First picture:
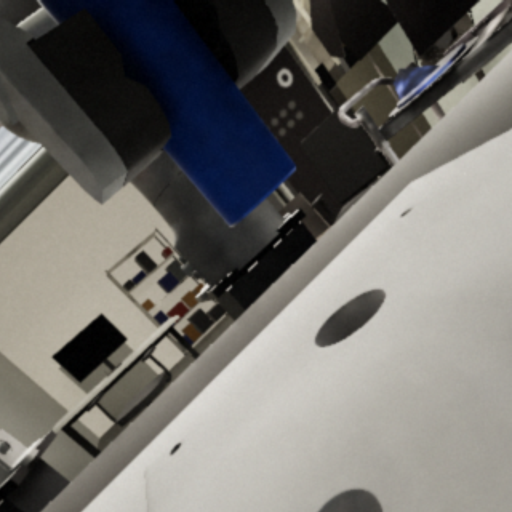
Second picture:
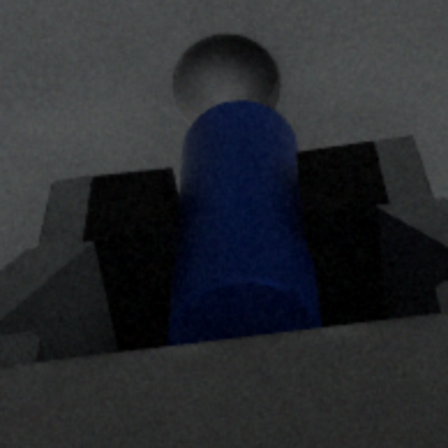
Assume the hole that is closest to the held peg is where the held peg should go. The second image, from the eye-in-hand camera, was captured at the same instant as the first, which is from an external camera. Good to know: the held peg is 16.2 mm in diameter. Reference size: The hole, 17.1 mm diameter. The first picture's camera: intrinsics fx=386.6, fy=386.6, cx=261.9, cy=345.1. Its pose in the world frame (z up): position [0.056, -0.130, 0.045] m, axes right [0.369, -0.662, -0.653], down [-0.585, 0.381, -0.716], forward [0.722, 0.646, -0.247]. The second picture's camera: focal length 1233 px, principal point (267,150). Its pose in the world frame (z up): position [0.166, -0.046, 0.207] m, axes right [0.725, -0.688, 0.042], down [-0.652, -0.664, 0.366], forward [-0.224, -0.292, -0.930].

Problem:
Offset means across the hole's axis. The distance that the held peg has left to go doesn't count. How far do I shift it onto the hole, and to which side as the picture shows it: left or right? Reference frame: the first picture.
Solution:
1.7 mm to the left
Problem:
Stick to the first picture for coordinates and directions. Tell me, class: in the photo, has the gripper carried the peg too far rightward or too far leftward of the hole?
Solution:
It has carried it too far rightward.
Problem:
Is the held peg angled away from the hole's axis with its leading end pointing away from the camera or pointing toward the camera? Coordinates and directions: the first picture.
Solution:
away
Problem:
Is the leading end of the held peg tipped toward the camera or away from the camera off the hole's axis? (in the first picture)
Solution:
away
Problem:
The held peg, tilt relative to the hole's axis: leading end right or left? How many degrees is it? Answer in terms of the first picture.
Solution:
left, 0.2 deg
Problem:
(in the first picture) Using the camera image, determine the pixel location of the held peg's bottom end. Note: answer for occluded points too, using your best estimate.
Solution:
(263,199)
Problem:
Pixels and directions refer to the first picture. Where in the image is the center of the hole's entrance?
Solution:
(348,317)
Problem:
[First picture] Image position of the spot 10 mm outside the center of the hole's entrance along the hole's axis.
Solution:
(318,280)
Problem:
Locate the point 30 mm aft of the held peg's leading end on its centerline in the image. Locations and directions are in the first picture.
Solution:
(145,50)
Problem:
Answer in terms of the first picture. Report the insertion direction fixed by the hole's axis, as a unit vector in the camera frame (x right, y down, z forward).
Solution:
[0.65, 0.72, 0.25]
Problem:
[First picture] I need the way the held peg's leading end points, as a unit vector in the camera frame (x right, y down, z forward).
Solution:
[0.65, 0.70, 0.29]
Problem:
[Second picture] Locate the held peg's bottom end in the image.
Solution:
(240,153)
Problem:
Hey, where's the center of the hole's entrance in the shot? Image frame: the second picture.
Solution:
(226,86)
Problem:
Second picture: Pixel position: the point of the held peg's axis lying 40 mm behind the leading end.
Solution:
(244,302)
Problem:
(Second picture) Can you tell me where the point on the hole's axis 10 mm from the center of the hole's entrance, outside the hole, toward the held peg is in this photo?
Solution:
(227,107)
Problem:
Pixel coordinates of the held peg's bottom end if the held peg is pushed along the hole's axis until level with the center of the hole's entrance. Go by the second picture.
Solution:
(236,88)
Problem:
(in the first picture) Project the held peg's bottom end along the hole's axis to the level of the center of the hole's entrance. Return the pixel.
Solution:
(354,311)
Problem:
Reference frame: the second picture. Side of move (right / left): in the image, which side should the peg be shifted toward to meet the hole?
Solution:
Left
